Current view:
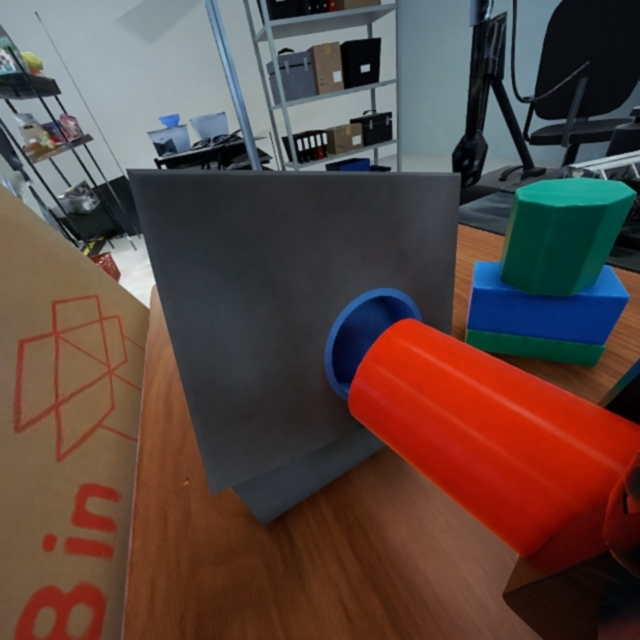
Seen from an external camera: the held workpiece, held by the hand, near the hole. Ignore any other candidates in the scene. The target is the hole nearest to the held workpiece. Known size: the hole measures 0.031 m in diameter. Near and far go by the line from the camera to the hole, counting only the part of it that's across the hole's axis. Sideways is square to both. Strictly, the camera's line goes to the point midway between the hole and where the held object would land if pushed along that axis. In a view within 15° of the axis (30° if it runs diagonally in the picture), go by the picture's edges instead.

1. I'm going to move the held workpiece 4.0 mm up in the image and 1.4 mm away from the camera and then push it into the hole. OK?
No. Tilt the held workpiece's tail end 3 degrees up in the image and 22 degrees towards the camera, pivoting on its leading end. Then make that move, and slide it straight in.
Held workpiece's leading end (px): [385, 368]
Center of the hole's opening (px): [378, 348]
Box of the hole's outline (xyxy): [331, 296, 418, 397]
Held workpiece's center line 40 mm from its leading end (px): [569, 485]
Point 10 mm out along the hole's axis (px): [403, 360]
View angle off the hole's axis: 44 degrees
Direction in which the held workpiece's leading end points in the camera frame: [-0.68, -0.42, 0.61]
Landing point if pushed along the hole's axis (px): [368, 359]
